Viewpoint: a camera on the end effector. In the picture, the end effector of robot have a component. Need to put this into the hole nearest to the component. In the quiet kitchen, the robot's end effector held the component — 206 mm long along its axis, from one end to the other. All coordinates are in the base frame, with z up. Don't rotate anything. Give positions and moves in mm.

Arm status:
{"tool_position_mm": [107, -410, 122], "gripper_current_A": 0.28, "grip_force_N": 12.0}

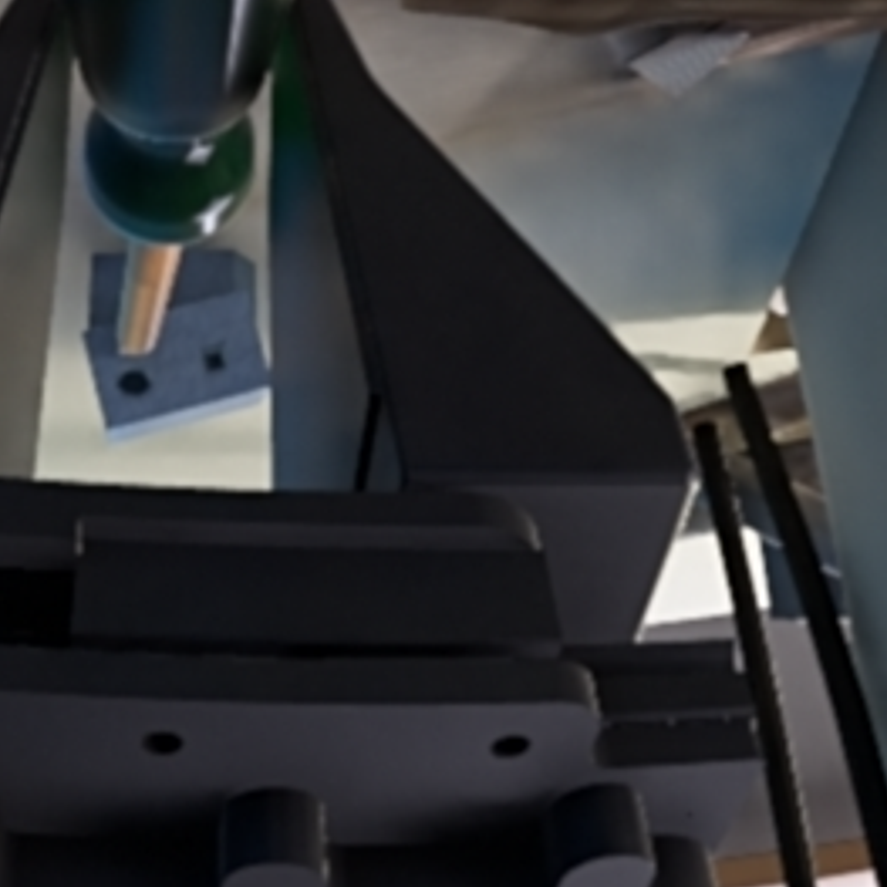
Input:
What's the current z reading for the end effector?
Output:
122 mm
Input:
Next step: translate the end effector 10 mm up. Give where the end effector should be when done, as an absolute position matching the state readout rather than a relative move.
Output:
[107, -410, 132]
